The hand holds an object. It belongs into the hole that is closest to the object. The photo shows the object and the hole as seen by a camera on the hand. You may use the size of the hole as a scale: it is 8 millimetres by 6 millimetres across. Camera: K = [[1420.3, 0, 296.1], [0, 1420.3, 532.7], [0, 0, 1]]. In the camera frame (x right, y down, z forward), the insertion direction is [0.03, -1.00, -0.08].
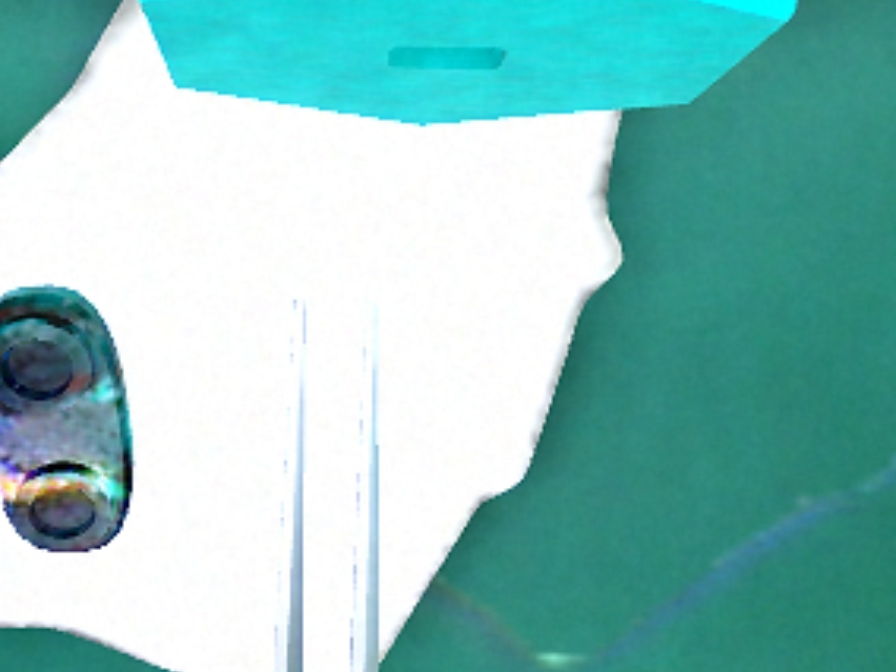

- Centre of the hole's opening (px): (445, 58)
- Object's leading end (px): (335, 297)
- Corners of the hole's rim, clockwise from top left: (390, 45), (509, 48), (497, 70), (386, 67)
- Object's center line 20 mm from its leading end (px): (327, 578)
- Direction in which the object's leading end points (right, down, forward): [0.02, -1.00, -0.07]
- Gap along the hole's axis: 17 mm
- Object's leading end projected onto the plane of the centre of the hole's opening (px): (343, 57)
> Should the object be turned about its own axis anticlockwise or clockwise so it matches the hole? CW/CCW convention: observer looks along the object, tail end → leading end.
Clockwise
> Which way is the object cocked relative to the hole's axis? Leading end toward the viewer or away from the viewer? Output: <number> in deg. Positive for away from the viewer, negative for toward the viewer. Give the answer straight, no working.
0.4
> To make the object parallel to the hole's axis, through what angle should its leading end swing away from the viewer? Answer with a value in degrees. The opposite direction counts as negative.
-0.4
